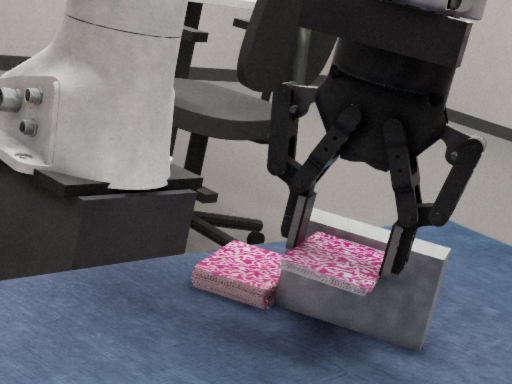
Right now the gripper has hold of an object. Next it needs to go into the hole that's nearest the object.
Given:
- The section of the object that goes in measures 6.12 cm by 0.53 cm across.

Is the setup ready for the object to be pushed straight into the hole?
Yes. It's lined up and straight, so push it straight in.
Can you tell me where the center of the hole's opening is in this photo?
(354, 246)
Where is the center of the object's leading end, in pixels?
(354, 246)
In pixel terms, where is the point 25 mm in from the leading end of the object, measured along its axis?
(346, 254)
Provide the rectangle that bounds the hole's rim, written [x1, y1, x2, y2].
[311, 231, 397, 261]
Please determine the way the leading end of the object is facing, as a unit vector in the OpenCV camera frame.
[0.31, -0.17, 0.93]
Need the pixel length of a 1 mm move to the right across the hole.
1.4
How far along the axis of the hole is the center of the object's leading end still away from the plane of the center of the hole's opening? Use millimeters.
1 mm
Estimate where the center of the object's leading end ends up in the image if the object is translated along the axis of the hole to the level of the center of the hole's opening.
(354, 245)
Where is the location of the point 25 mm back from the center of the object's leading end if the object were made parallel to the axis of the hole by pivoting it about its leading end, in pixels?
(345, 254)
